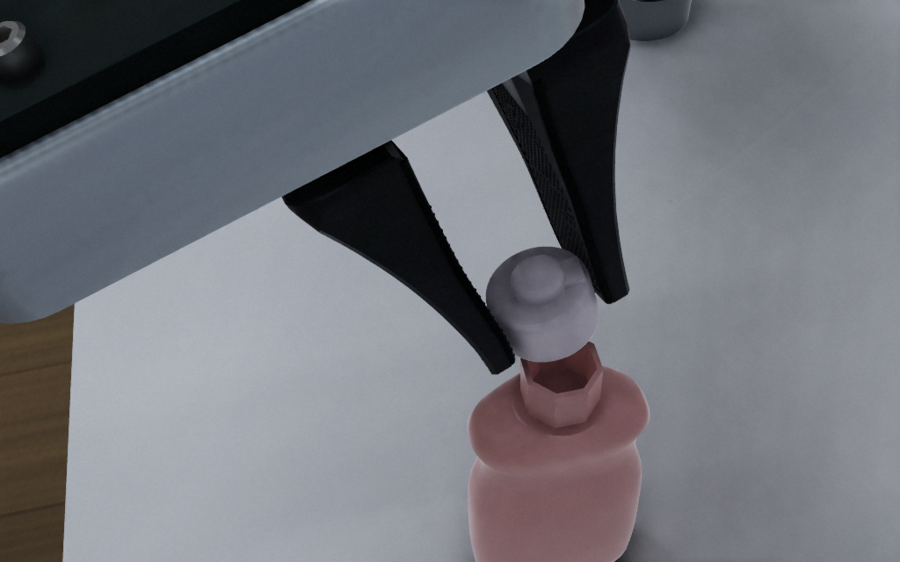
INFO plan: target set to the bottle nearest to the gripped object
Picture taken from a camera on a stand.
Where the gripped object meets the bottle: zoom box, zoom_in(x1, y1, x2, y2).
zoom_in(440, 230, 630, 420)
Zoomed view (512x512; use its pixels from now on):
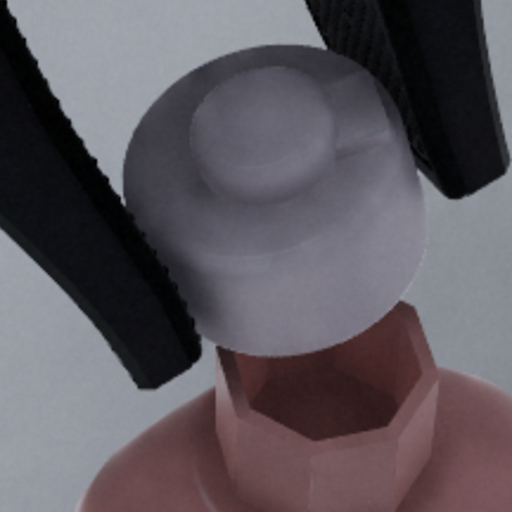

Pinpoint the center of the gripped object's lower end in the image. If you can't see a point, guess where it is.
(293, 245)

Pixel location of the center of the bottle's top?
(326, 362)

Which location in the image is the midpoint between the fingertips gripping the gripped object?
(294, 237)

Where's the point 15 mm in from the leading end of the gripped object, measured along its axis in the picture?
(257, 147)

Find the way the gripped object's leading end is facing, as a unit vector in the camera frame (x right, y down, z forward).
[0.29, 0.60, 0.75]

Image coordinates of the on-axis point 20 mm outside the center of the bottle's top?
(334, 228)

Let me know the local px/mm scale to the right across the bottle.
11.1

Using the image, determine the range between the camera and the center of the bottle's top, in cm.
24.5 cm

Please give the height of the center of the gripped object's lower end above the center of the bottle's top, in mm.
4.9 mm

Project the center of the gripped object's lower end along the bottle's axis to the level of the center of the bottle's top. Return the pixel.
(292, 276)

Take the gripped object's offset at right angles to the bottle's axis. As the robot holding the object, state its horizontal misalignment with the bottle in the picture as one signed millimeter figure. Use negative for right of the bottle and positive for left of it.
+3.5 mm

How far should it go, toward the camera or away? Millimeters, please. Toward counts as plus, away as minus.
+9.4 mm

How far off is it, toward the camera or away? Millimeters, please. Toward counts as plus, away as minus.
-9.4 mm

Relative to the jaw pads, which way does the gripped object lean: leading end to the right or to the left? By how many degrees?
Left, 1.9 degrees

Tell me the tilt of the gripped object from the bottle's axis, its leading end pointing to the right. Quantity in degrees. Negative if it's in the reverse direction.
13.4

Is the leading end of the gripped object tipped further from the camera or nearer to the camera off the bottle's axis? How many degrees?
Further, 1.9 degrees

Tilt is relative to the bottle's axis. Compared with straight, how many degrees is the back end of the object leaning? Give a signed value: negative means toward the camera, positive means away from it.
-1.9°

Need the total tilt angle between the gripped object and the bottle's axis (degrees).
13.6 degrees
